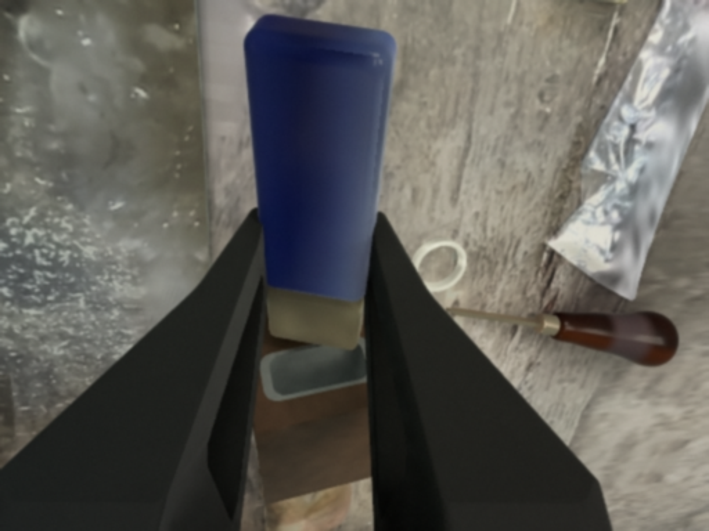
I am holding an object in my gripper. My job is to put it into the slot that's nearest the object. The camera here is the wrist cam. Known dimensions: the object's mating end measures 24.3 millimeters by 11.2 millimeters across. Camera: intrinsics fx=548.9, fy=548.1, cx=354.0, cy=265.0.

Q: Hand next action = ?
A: Roll the object 25° counterclockwise, as seen from its tail end. Move the object 0.9 mm right and 7.8 mm to the near side. Then slide it straight in.

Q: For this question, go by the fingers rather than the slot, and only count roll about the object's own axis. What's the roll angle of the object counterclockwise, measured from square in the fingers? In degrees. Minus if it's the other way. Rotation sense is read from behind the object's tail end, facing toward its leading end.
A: -10

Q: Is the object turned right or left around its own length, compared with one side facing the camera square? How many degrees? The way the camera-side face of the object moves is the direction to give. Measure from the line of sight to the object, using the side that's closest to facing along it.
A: Left, 10°
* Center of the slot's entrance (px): (318, 366)
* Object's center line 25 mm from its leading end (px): (319, 264)
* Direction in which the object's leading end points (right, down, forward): [-0.07, 0.69, 0.72]
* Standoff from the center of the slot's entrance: 5.6 mm
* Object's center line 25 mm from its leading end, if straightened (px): (318, 266)
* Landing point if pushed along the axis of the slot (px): (316, 341)
